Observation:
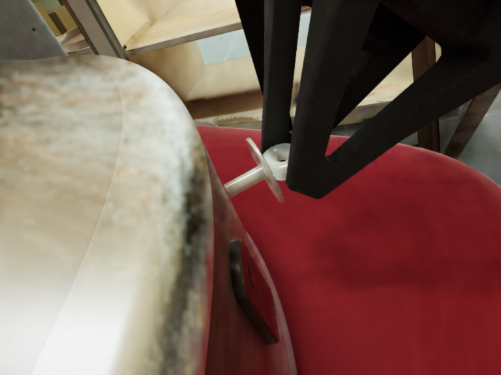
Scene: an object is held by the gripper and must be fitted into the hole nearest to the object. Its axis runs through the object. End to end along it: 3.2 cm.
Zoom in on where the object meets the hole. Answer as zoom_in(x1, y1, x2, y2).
zoom_in(200, 140, 310, 250)
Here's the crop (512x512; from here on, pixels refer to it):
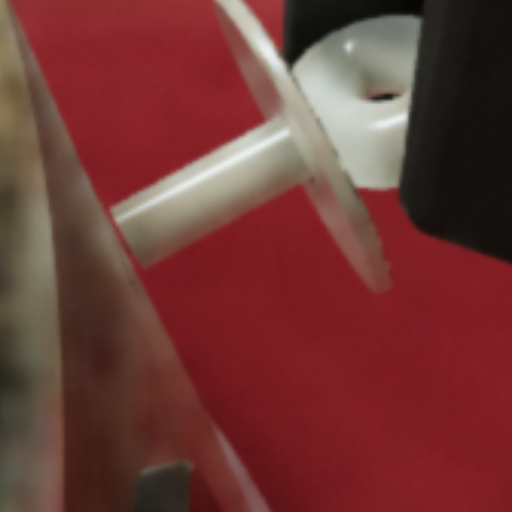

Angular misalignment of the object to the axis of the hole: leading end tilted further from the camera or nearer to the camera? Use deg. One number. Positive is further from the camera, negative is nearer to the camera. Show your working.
If it were straight, the object would be seen about 90° from end-on
It's seen about 87° from end-on
Its tail end leans 90 - 87 = 3° nearer to the camera, so its leading end points further from the camera
Final answer: 3

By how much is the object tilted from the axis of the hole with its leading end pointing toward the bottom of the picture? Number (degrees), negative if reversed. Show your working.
Leading end at [126, 239]
20 mm back along its center line: [346, 118]
If it were straight, that would be at [353, 136]
The difference has a component of 19.4 px toward the top of the picture
At about 12.4 px/mm, that's 19.4 / 12.4 = 1.6 mm
Its tail end leans asin(1.6 / 20) = 5° that way, so its leading end points toward the bottom of the picture
Final answer: 5
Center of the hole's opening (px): [114, 242]
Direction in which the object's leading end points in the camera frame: [-0.87, 0.48, -0.02]

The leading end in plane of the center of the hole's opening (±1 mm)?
Yes
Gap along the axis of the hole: 1.0 mm
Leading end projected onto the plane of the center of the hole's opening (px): [116, 244]
